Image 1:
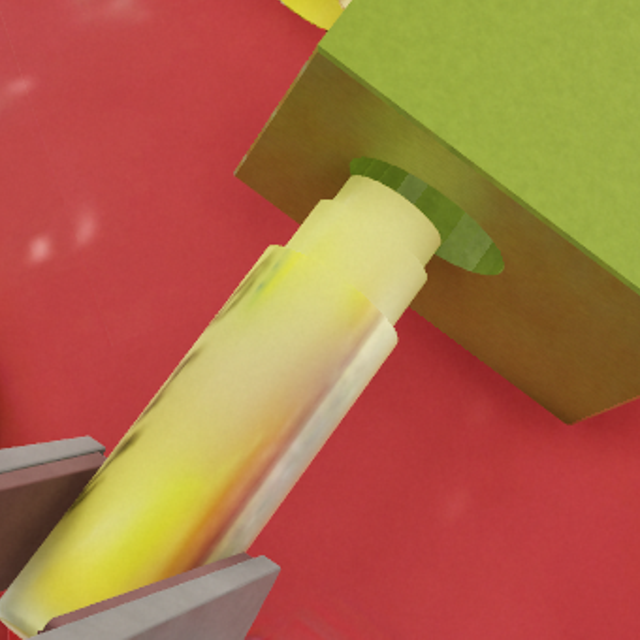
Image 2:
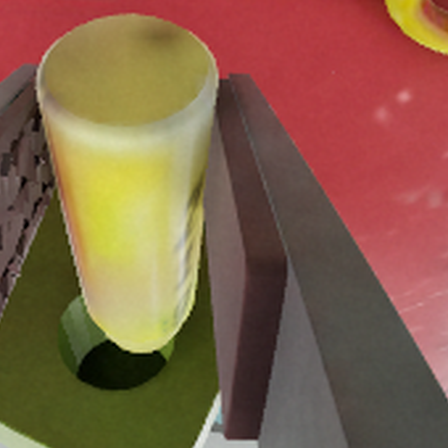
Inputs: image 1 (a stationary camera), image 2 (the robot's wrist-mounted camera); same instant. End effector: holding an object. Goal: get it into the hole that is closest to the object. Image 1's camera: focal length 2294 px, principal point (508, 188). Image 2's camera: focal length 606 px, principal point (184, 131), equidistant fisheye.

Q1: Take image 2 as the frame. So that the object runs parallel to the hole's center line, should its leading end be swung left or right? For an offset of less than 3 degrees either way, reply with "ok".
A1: ok

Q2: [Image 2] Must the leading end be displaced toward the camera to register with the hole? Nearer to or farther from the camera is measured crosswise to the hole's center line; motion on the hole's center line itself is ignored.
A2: yes

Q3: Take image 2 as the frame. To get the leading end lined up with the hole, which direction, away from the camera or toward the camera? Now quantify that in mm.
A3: toward, 3.0 mm

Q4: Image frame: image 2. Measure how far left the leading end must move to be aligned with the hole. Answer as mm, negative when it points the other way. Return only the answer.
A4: +6.6

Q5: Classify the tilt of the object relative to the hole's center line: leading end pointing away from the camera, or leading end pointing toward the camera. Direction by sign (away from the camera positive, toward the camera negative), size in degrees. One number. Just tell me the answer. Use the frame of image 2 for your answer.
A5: 0
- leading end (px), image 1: (394, 211)
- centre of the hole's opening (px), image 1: (426, 217)
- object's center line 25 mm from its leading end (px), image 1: (298, 340)
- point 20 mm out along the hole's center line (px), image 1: (349, 322)
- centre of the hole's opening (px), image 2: (115, 335)
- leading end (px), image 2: (141, 319)
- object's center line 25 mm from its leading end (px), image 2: (138, 272)
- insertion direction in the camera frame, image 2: [-0.03, 0.66, 0.75]
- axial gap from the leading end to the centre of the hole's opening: 0.4 mm
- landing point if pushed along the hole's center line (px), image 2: (141, 320)
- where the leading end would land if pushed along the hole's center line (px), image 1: (396, 209)
